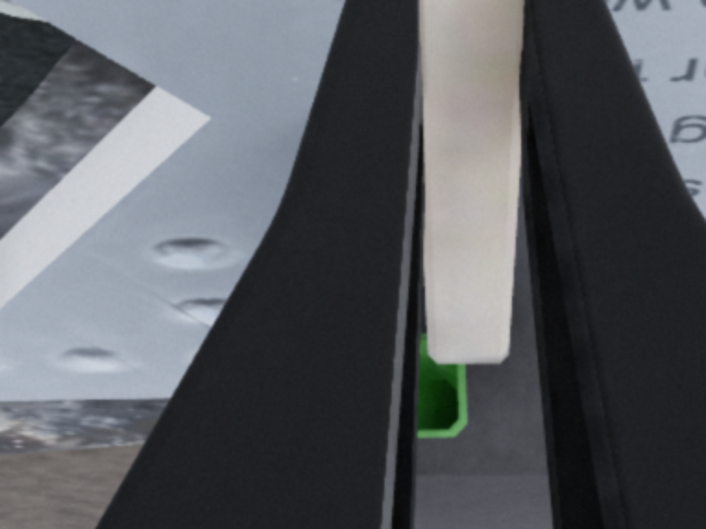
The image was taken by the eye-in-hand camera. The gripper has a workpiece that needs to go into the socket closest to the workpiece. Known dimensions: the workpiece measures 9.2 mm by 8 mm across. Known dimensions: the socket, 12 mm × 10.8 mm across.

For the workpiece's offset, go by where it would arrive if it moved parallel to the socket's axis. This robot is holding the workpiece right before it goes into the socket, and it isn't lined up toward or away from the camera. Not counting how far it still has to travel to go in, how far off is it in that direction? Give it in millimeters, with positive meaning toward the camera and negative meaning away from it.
-2.4 mm

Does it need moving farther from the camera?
No.

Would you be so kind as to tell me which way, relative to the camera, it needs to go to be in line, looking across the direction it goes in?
Toward the camera

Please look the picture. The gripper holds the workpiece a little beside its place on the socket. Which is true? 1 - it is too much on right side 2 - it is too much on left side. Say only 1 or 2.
1

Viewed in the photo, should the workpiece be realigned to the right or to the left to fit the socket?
Left

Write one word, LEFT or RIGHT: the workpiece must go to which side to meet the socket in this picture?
LEFT
